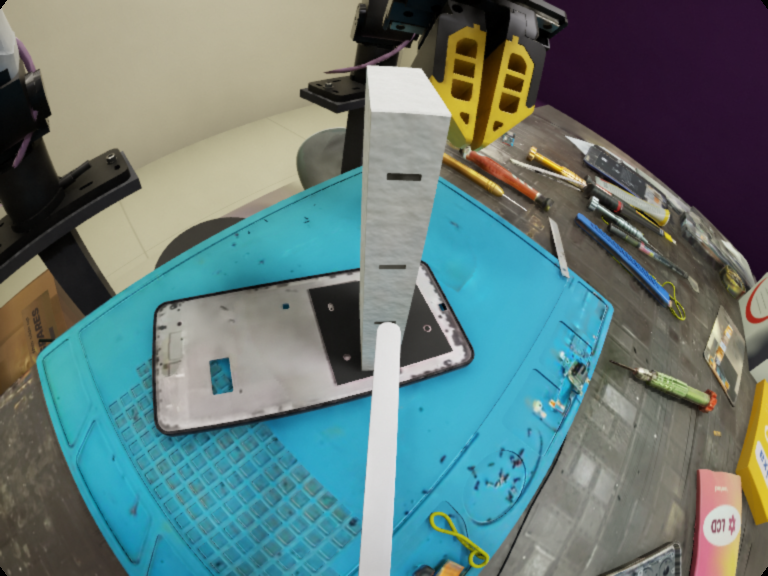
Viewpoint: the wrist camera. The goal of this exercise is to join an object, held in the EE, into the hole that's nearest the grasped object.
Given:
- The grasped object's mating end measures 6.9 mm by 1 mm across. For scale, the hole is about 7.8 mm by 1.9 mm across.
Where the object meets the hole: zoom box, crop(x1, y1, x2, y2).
crop(310, 230, 490, 410)
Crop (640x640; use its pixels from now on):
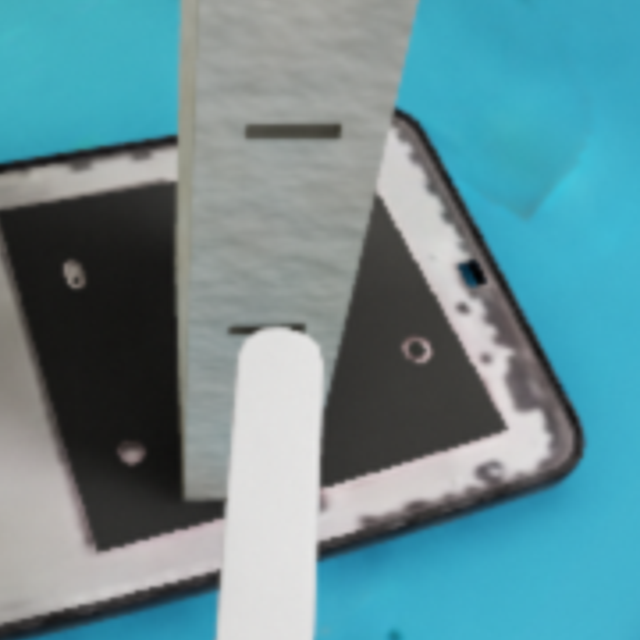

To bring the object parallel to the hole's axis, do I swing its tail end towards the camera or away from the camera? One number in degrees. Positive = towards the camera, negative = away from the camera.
1

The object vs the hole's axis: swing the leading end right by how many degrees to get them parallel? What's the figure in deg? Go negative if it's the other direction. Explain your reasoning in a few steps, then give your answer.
Leading end at [281, 330]
20 mm back along its center line: [268, 567]
If it were straight, that would be at [301, 564]
The difference has a component of 33.4 px left
At about 13.83 px/mm, that's 33.4 / 13.83 = 2.4 mm
Its tail end leans asin(2.4 / 20) = 7° that way, so its leading end points right
Answer: -7

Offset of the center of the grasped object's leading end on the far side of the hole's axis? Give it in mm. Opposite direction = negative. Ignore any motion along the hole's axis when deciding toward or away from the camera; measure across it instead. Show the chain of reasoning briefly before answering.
Leading end at [281, 330], hole at [293, 131]
Gap along the axis ≈ 13.1 mm
Pushed straight in, it lands at [270, 202]
Its miss has a component of 67.9 px away from the camera
Scale that way ≈ 7.53 px/mm
Offset = 67.9 / 7.53 = 9.0 mm
Answer: 9.0
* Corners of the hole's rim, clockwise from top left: [245, 124], [342, 123], [339, 139], [244, 139]
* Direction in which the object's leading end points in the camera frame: [0.05, -0.81, 0.58]
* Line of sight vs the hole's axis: 49°
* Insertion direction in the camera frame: [-0.06, -0.79, 0.61]
